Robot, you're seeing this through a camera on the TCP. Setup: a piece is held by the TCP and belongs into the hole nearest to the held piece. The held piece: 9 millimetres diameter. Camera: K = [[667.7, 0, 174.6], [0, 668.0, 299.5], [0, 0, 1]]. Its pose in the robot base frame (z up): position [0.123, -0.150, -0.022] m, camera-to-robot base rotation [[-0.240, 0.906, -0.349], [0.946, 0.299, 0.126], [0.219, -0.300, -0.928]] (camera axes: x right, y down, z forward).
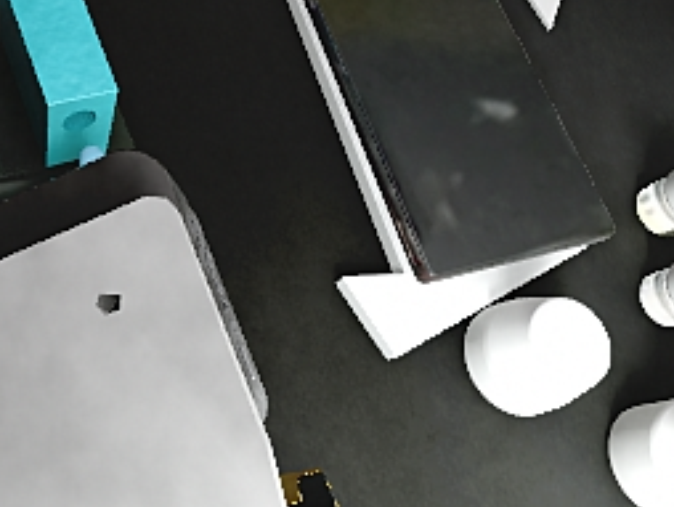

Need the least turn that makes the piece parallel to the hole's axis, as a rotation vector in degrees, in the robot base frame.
[1, -1, 0]
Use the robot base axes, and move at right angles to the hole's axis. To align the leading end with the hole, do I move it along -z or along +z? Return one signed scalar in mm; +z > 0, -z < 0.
3.2
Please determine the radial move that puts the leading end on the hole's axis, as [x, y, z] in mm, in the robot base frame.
[0.2, -0.3, 3.2]
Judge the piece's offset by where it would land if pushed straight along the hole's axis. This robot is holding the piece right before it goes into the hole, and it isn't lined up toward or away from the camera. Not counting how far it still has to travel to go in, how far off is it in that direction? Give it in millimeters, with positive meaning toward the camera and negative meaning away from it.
-3.1 mm
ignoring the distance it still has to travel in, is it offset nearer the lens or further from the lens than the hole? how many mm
further from the lens, 3.1 mm
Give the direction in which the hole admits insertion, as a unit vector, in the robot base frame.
[-0.82, -0.57, 0.00]
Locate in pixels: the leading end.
(89, 152)
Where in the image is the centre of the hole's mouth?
(79, 120)
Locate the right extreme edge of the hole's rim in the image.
(96, 114)
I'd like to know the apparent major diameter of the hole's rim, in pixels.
35 px
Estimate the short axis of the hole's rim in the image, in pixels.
18 px
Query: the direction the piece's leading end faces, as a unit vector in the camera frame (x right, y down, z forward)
[-0.35, -0.92, 0.19]
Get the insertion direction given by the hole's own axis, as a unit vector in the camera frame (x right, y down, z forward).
[-0.35, -0.91, 0.21]
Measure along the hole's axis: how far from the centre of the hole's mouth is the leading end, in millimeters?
9.2 mm
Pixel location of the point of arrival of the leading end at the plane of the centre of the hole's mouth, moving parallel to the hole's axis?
(79, 126)
